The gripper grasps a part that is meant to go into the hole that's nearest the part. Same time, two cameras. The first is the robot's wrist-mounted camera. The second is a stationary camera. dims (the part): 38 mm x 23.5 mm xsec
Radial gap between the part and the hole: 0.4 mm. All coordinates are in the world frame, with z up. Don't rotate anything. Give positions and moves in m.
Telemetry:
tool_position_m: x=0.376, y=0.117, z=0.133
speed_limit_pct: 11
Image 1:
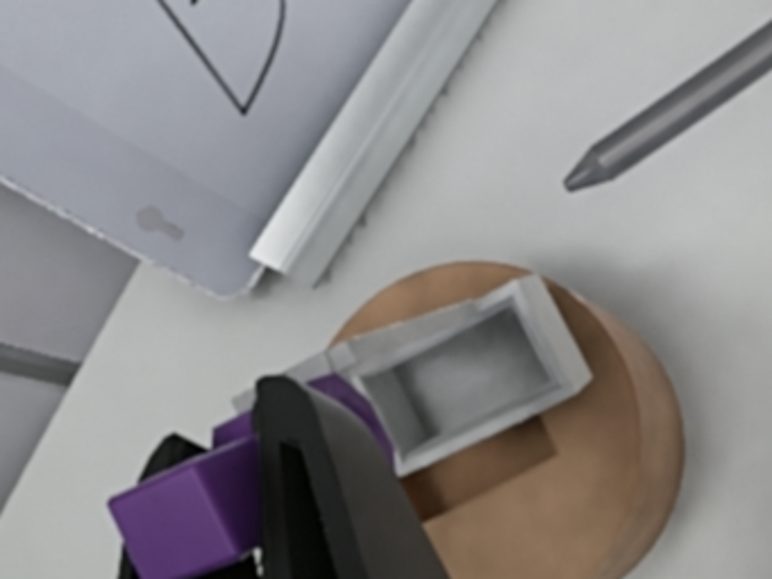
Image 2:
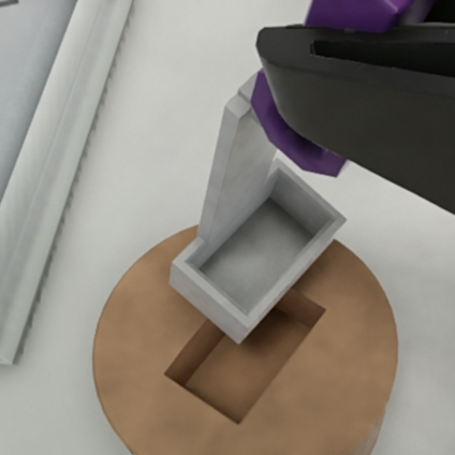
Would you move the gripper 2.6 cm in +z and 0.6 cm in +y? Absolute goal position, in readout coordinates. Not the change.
x=0.376, y=0.123, z=0.159
